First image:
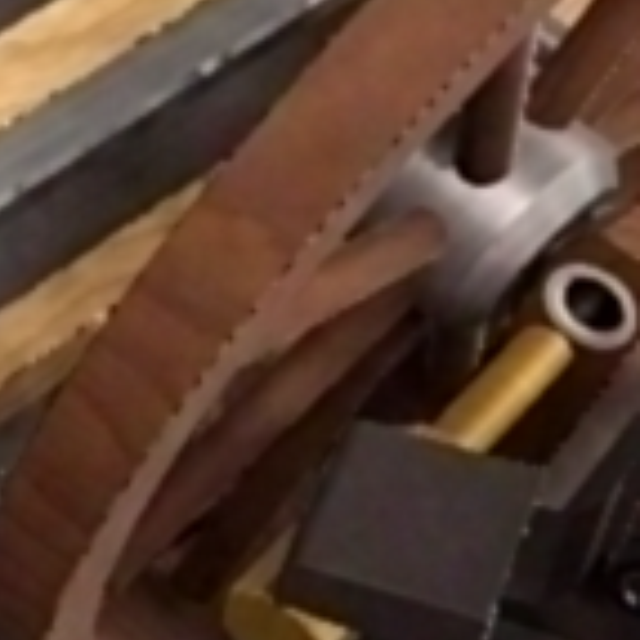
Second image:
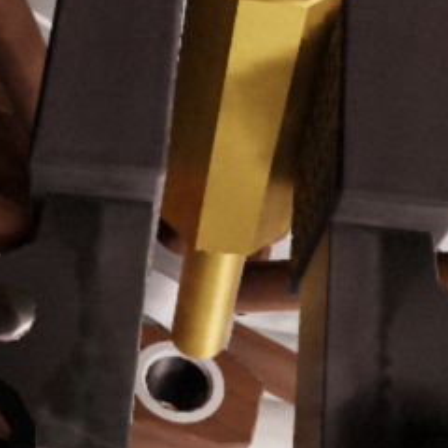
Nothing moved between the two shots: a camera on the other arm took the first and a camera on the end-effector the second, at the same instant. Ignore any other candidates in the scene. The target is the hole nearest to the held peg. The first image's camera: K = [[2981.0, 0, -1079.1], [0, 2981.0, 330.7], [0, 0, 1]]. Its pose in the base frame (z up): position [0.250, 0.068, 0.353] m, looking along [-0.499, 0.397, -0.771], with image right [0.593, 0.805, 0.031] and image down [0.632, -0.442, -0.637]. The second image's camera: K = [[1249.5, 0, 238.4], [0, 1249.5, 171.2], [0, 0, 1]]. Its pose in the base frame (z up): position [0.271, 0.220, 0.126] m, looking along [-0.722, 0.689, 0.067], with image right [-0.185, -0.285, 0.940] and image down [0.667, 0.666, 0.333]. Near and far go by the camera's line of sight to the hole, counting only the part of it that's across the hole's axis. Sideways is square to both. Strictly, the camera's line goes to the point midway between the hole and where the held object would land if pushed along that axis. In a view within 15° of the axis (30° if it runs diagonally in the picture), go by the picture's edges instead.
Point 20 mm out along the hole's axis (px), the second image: [232, 246]
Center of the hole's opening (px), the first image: [590, 306]
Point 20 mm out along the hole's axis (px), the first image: [465, 402]

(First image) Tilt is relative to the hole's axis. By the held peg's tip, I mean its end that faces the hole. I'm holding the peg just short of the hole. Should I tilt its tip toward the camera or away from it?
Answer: Away from the camera.

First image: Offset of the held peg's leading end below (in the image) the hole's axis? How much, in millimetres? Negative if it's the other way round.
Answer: 0.3
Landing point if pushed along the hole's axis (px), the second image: [179, 385]
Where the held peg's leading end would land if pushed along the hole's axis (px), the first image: [594, 306]
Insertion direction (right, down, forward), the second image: [-0.26, 0.68, 0.69]
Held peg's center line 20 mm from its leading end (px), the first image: [433, 465]
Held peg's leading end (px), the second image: [197, 340]
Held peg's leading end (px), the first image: [550, 341]
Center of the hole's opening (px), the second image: [178, 381]
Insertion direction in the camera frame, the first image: [0.81, -0.46, 0.38]
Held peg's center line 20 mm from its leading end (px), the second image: [224, 203]
